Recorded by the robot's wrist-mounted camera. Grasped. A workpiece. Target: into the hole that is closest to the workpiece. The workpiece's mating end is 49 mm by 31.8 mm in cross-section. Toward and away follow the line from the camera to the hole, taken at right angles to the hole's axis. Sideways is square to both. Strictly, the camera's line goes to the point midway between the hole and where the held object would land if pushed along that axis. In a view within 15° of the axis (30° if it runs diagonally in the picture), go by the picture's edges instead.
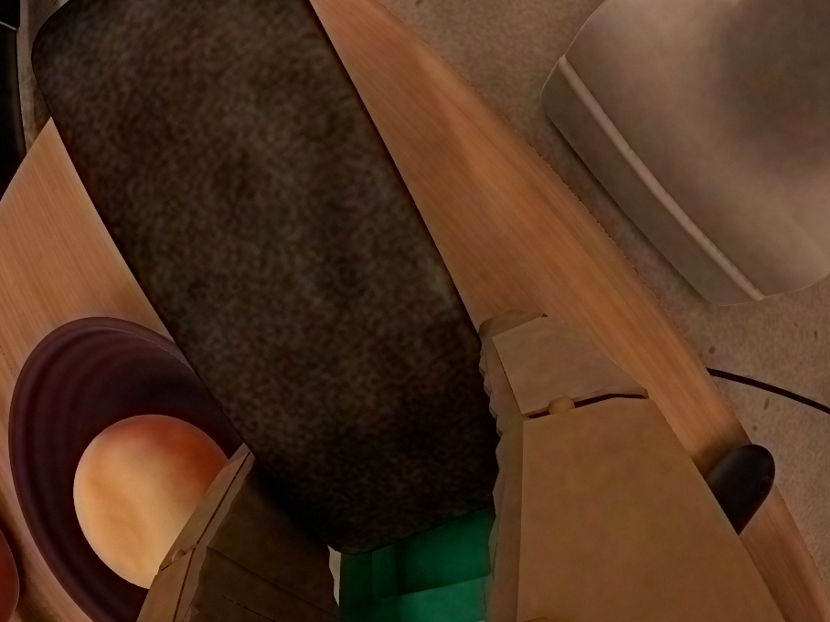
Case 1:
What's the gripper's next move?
Tilt the workpiece's tail end 2° right and 10° toward the camera, pivoting on its leading end. Turn it 6° clockwise, as seen from its tail end. Move the workpiece 2 mm toward the camera. Then slide it straight in.

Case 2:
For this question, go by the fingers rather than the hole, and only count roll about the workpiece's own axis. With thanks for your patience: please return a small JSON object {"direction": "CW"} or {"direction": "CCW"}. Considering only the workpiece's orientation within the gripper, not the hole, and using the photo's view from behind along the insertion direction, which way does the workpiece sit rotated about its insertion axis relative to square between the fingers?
{"direction": "CCW"}

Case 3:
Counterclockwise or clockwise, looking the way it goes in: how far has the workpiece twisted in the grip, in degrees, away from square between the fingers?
counterclockwise, 6 degrees
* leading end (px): (431, 484)
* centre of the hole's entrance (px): (457, 527)
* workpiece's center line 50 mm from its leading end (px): (324, 310)
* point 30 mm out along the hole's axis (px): (418, 461)
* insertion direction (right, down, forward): [0.31, 0.76, 0.57]
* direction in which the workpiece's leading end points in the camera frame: [0.40, 0.81, 0.43]
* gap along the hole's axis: 19 mm
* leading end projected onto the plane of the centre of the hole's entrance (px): (455, 524)
